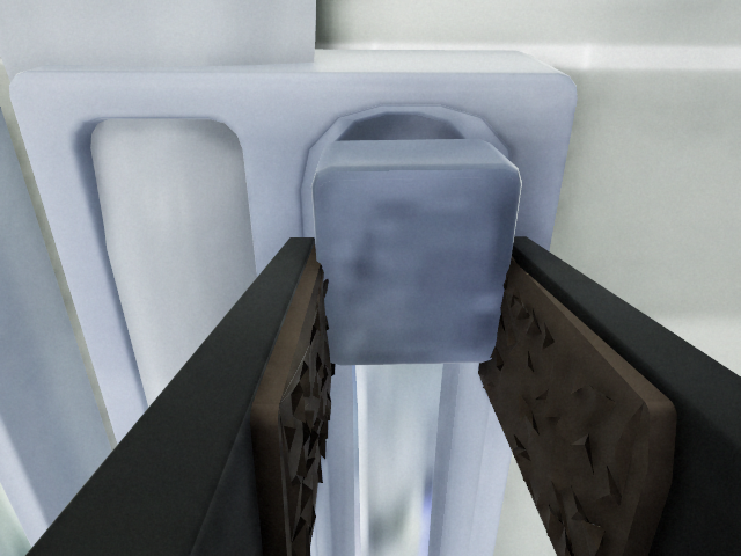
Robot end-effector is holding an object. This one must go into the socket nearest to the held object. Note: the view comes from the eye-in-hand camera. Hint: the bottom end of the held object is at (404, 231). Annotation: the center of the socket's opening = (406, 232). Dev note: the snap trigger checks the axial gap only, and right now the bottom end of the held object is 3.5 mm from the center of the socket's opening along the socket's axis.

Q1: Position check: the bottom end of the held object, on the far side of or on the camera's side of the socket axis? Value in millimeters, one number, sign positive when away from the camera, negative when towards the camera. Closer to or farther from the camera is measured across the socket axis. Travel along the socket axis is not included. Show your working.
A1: Leading end at (404, 231), socket at (406, 232)
Gap along the axis ≈ 3.5 mm
Pushed straight in, it lands at (403, 224)
Its miss has a component of 8.2 px towards the camera
Scale that way ≈ 5.21 px/mm
Offset = 8.2 / 5.21 = 1.6 mm
Final answer: -1.6
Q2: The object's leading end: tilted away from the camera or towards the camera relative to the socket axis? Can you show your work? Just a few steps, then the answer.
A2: Leading end at (404, 231)
10 mm back along its center line: (409, 256)
If it were straight, that would be at (409, 254)
The difference has a component of 2.7 px away from the camera
At about 5.93 px/mm, that's 2.7 / 5.93 = 0.5 mm
Its tail end leans asin(0.5 / 10) = 3° that way, so its leading end points towards the camera
Final answer: towards
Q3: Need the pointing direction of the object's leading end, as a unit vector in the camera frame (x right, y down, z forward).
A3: [-0.02, -0.48, 0.88]
